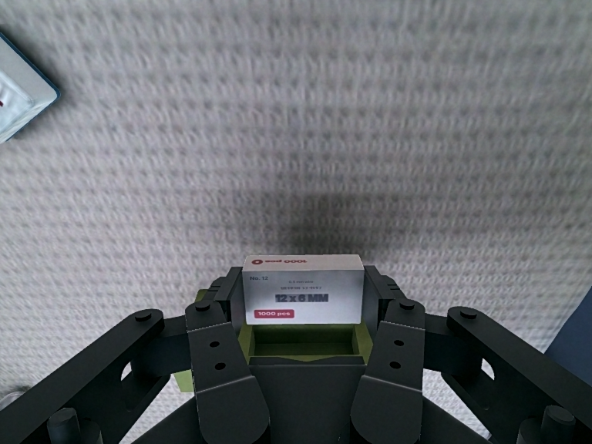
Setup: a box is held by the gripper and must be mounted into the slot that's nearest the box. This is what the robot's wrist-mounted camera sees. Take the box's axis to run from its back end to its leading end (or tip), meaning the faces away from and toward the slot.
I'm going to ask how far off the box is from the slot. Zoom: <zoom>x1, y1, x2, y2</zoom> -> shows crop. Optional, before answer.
<zoom>210, 240, 400, 430</zoom>
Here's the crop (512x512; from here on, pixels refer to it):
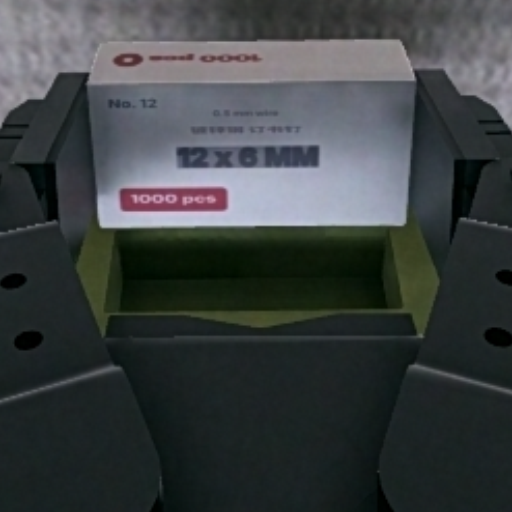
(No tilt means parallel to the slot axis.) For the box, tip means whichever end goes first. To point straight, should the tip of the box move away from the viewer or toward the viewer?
away
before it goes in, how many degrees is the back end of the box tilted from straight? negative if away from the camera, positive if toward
-12°
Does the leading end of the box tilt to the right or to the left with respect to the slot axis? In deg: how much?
0°
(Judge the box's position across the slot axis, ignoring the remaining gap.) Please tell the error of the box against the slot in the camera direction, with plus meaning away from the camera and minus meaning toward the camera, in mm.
-5.3 mm
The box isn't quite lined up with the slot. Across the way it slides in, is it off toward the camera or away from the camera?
toward
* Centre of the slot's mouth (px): (252, 267)
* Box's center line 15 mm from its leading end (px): (251, 132)
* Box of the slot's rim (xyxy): [103, 226, 404, 312]
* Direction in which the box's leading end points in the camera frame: [0.01, 0.93, 0.37]
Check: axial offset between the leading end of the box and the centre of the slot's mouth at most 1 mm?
No
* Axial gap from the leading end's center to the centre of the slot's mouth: 27.3 mm
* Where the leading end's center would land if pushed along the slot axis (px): (253, 289)
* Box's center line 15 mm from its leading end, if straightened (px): (250, 144)
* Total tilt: 12°
